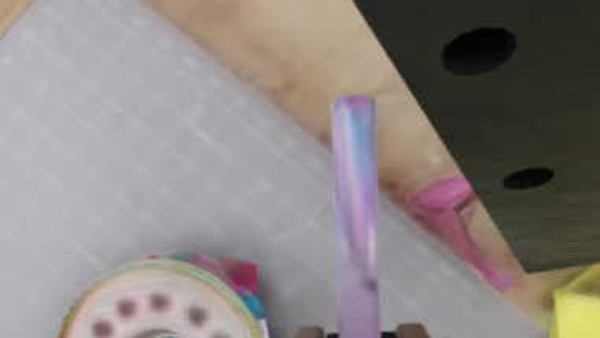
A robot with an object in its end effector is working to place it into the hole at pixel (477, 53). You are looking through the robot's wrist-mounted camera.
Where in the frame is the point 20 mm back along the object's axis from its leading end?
(357, 257)
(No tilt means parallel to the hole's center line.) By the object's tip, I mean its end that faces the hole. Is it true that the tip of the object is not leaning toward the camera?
No
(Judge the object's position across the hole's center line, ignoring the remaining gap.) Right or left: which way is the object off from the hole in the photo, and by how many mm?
Left, 16.2 mm
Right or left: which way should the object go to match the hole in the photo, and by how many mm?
Right, 16.2 mm
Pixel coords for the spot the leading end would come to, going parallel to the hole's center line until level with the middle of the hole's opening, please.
(352, 77)
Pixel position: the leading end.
(353, 101)
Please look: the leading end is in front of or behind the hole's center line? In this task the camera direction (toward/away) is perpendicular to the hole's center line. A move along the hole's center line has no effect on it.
Behind
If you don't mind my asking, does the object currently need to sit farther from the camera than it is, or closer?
closer
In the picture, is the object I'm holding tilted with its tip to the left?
No
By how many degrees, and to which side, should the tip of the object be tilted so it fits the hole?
2.2° to the left
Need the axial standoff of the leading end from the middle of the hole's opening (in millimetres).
3.3
